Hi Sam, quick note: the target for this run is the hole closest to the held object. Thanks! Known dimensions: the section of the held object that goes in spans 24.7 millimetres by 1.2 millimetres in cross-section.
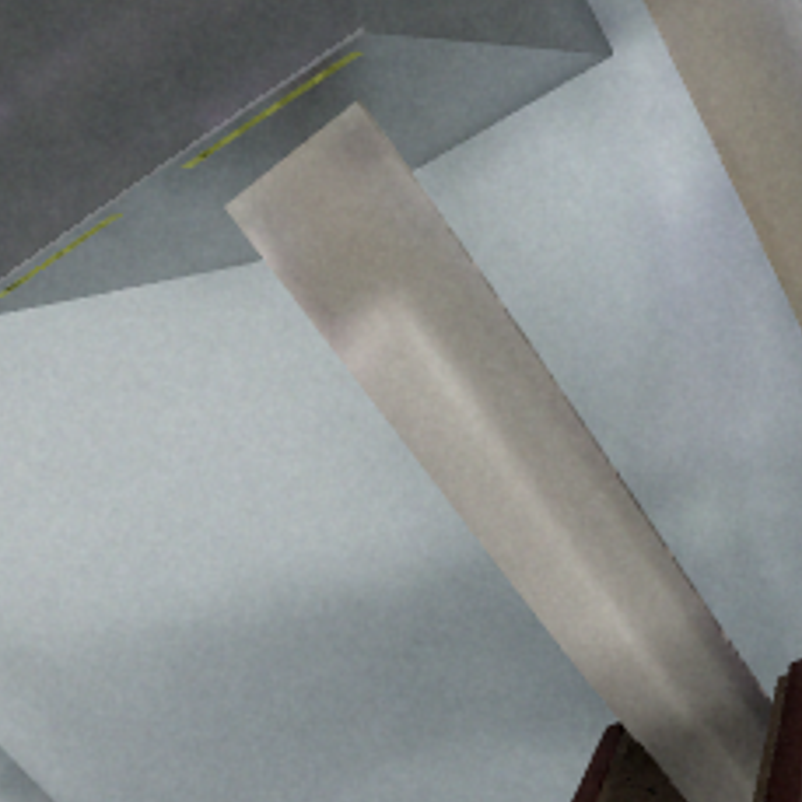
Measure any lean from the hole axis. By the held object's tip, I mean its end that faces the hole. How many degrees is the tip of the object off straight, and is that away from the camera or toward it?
15°, toward the camera
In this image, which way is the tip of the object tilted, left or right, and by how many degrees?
Left, 13 degrees
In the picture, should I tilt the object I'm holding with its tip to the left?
No
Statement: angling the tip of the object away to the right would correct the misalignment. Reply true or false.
true
